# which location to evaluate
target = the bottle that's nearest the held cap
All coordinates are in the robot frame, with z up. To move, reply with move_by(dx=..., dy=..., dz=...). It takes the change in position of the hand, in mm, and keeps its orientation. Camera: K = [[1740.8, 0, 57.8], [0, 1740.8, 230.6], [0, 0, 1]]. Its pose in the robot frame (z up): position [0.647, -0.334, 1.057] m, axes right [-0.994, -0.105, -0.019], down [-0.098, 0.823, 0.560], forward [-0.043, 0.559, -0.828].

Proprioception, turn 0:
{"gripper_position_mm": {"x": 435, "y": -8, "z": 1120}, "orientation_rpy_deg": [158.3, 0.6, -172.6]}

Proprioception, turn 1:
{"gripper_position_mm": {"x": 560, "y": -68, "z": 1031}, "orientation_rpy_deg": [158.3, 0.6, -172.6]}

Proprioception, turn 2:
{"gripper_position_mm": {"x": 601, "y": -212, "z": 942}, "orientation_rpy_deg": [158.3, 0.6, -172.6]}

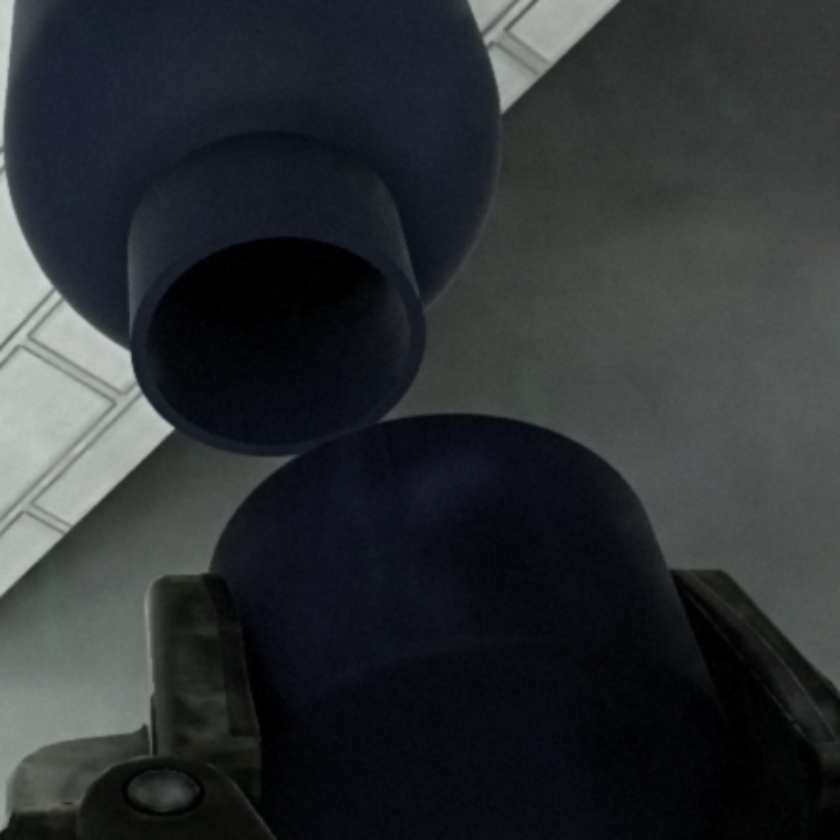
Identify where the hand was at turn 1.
{"x": 560, "y": -68, "z": 1031}
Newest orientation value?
[158.3, 0.6, -172.6]
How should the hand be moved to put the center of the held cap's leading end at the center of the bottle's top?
move_by(dx=8, dy=12, dz=-51)
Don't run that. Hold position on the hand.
move_by(dx=0, dy=0, dz=0)
